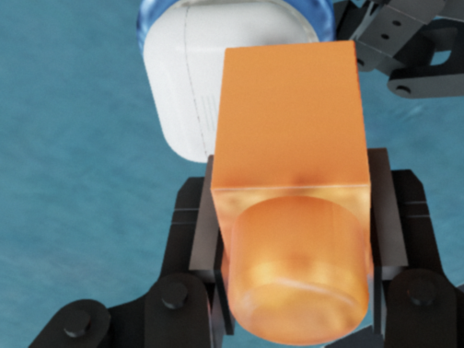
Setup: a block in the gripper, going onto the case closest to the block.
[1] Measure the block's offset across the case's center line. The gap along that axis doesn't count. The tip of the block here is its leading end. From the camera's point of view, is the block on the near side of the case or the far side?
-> The near side.
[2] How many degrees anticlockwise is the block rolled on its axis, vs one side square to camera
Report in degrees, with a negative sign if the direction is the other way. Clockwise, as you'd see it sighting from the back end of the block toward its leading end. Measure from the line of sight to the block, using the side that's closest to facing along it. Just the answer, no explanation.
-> 3
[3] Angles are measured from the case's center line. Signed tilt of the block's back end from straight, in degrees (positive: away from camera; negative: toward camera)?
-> +2°
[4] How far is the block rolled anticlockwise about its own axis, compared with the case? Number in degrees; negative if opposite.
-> 0
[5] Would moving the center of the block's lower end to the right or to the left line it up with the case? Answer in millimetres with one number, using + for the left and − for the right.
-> 18
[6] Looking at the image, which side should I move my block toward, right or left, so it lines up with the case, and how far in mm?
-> Left, 18 mm
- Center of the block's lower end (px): [297, 133]
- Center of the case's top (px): [228, 113]
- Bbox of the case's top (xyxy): [154, 52, 294, 164]
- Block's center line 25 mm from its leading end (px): [298, 214]
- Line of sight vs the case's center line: 44°
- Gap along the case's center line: 12 mm
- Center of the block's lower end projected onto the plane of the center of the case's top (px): [296, 101]
